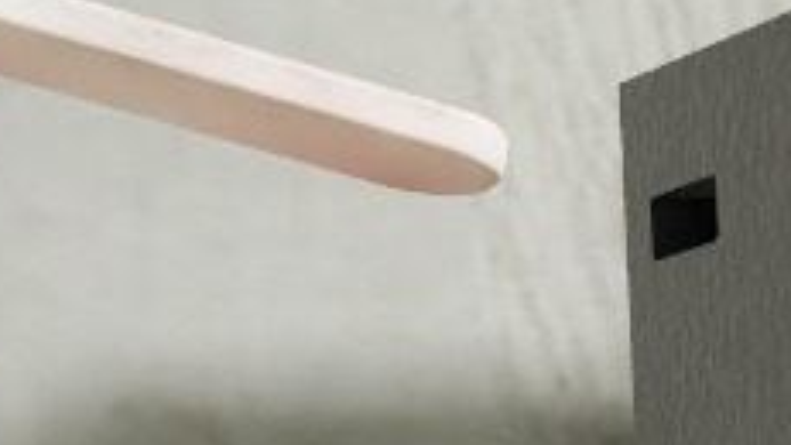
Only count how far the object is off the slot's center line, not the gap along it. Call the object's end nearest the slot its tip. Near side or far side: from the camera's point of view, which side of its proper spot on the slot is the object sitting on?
Near side
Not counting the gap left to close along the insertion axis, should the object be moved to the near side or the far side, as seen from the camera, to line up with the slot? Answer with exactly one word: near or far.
far
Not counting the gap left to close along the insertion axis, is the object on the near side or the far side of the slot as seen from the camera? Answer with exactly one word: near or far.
near
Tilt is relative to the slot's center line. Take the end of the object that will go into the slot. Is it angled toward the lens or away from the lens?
Away from the lens
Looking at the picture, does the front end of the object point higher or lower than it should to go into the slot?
lower
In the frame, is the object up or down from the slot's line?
It's up from the line in the frame.
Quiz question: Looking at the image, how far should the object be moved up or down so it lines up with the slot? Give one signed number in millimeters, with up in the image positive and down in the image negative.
-4 mm
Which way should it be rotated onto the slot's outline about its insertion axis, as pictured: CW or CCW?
CW
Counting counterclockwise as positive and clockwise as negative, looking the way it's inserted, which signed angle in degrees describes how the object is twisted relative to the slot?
5.0°
